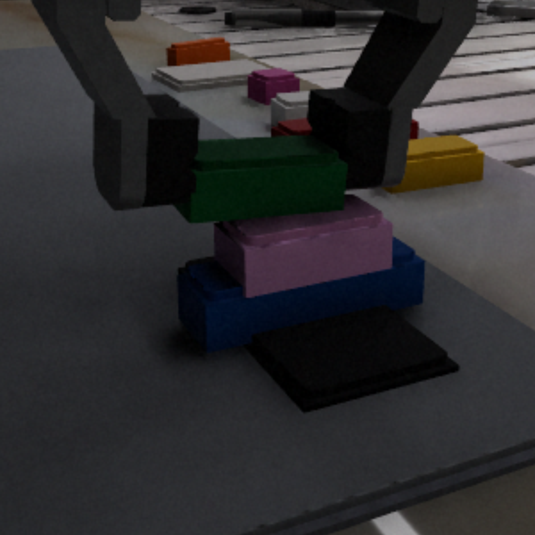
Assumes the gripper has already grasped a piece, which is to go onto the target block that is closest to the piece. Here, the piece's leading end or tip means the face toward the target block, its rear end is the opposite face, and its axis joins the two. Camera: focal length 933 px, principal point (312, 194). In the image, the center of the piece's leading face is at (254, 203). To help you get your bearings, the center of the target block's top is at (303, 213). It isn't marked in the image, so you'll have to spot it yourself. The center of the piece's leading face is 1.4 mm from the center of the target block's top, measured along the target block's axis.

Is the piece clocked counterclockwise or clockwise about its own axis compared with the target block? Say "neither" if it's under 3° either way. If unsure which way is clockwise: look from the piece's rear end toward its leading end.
neither
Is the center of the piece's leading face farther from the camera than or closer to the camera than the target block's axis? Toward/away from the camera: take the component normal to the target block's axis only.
Farther
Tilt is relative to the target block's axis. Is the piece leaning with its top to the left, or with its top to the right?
Top to the right
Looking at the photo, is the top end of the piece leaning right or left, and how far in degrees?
Right, 4°
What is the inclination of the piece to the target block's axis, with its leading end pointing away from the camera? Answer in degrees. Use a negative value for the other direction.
0
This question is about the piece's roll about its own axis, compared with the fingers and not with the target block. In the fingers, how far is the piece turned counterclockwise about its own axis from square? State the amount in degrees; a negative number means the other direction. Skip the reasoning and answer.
-2
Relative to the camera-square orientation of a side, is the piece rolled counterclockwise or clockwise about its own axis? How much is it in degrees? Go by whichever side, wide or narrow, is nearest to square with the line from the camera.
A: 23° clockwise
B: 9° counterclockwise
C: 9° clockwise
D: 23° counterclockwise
D
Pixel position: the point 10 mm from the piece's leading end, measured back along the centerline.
(257, 154)
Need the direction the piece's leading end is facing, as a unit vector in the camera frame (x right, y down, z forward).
[-0.08, 0.94, 0.32]
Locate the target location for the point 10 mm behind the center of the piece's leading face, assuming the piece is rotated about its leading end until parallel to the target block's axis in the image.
(253, 154)
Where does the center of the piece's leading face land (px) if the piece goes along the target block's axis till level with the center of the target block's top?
(254, 209)
